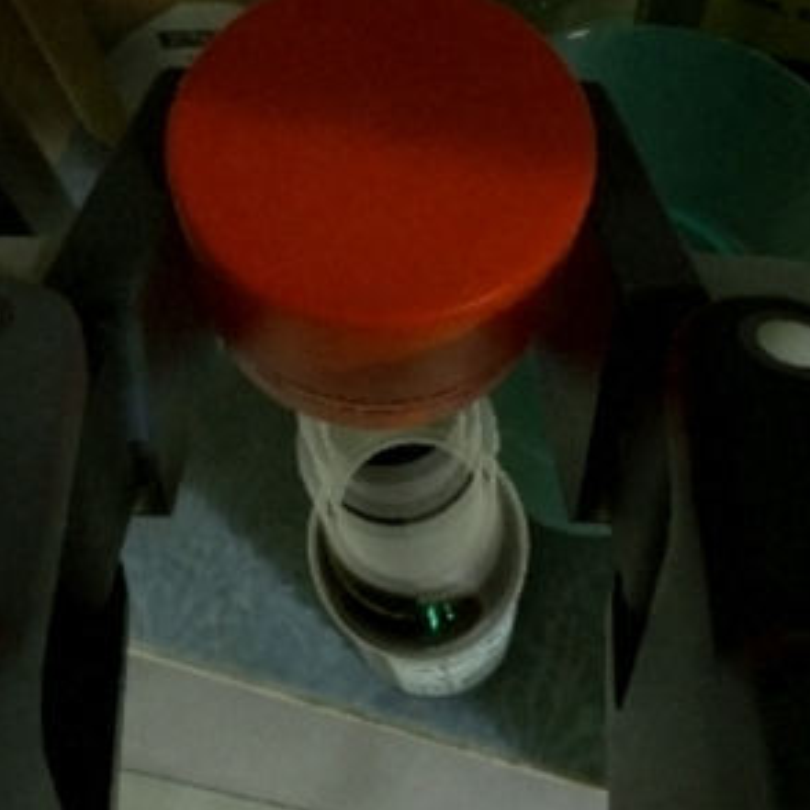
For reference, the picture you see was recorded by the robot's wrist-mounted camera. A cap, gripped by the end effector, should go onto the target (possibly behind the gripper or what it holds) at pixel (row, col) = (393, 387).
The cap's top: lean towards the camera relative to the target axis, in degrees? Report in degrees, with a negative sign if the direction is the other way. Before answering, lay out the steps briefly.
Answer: Lower end at (377, 265)
20 mm back along its center line: (381, 145)
If it were straight, that would be at (352, 129)
The difference has a component of 19.6 px closer to the camera
At about 10.4 px/mm, that's 19.6 / 10.4 = 1.9 mm
Its top leans asin(1.9 / 20) = 5° that way, so its lower end points farther from the camera
So: 5
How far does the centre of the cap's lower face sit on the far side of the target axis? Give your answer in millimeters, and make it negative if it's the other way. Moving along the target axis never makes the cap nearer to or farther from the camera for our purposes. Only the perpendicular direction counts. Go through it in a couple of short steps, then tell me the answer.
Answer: Lower end at (377, 265), target at (387, 393)
Gap along the axis ≈ 46.4 mm
Pushed straight on, it lands at (408, 439)
Its miss has a component of 49.2 px closer to the camera
Scale that way ≈ 6.8 px/mm
Offset = 49.2 / 6.8 = 7.2 mm
So: -7.2
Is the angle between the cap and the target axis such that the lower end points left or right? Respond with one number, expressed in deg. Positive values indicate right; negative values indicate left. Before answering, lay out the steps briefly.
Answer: Lower end at (377, 265)
20 mm back along its center line: (381, 145)
If it were straight, that would be at (352, 129)
The difference has a component of 25.2 px right
At about 13.38 px/mm, that's 25.2 / 13.38 = 1.9 mm
Its top leans asin(1.9 / 20) = 5° that way, so its lower end points left
So: -5
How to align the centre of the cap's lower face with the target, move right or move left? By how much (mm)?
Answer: Left, 1.5 mm
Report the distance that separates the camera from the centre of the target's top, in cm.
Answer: 12.9 cm
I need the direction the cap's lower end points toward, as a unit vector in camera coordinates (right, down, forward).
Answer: [-0.03, 0.47, 0.88]
